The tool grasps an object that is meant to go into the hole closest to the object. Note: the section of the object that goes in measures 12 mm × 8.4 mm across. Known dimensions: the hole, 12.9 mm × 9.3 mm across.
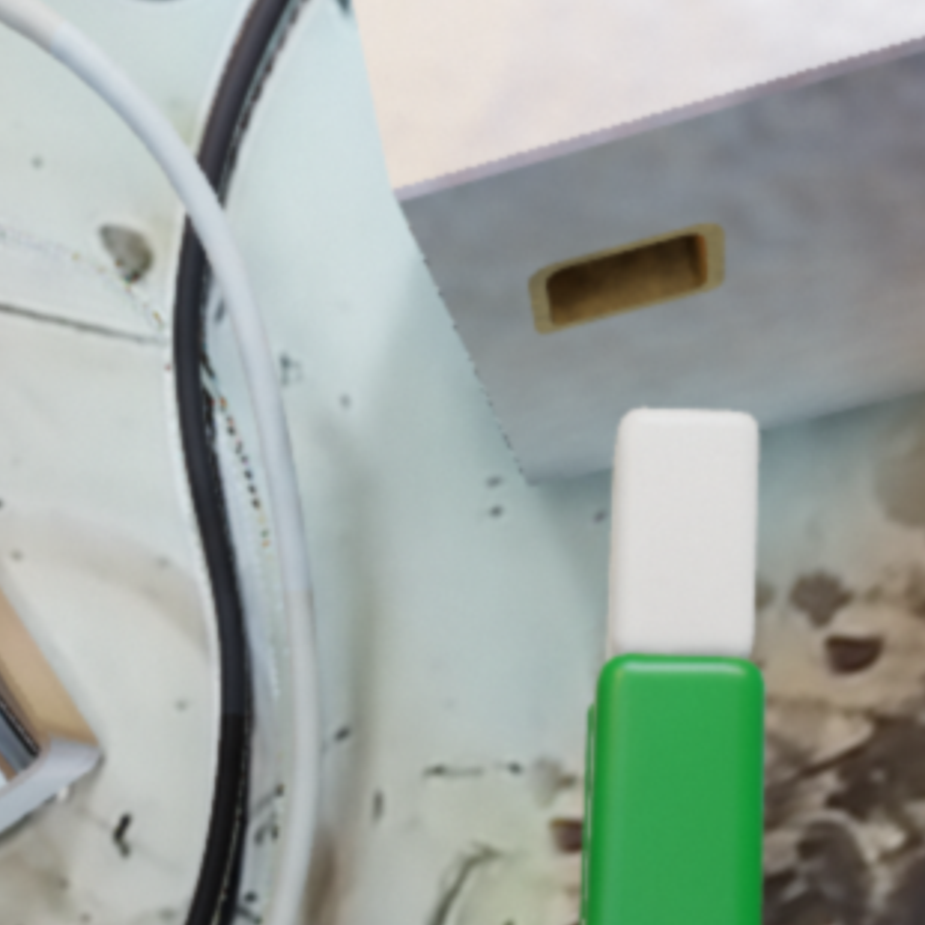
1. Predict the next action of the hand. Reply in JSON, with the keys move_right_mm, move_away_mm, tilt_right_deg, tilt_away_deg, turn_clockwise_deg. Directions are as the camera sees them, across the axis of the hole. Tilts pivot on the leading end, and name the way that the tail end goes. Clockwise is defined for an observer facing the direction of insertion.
{"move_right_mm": -2.1, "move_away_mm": 8.8, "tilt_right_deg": 12, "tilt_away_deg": 9, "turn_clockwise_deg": -7}
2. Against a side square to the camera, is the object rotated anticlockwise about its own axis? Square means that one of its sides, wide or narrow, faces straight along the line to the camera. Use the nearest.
No
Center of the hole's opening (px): (626, 280)
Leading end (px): (685, 426)
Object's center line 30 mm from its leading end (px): (671, 851)
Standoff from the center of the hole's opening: 14.8 mm
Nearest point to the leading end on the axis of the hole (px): (663, 469)
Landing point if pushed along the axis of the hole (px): (643, 215)
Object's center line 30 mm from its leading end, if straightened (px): (766, 844)
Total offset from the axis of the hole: 9.1 mm
